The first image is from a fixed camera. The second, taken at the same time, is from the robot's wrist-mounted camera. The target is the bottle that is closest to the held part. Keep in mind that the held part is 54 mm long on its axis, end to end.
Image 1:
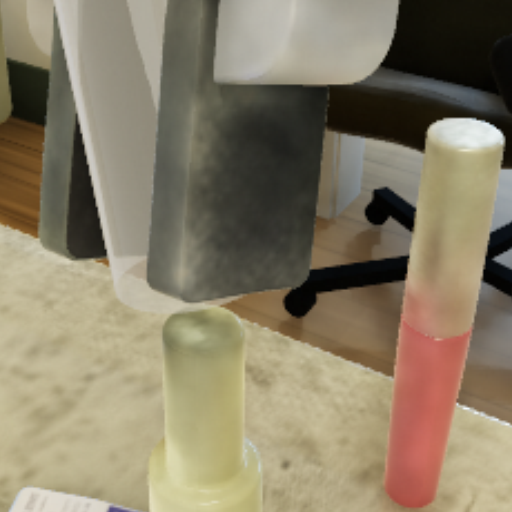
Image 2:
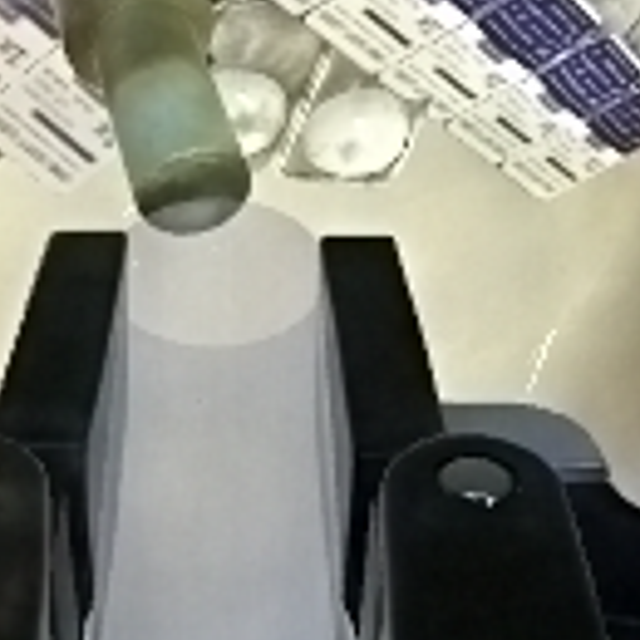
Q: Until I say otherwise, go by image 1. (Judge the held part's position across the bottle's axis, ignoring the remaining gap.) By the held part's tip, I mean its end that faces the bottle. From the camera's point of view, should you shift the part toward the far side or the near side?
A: The far side
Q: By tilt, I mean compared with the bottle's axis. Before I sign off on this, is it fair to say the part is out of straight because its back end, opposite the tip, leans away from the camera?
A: Yes
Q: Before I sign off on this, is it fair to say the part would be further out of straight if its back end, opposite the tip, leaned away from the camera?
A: Yes
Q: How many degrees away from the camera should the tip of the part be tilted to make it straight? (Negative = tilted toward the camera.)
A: 10°
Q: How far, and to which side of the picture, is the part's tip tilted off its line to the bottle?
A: 8° to the right
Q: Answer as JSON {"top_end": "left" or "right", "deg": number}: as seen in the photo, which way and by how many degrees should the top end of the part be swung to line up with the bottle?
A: {"top_end": "right", "deg": 8}
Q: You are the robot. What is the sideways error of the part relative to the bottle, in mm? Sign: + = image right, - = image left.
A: -1.6 mm
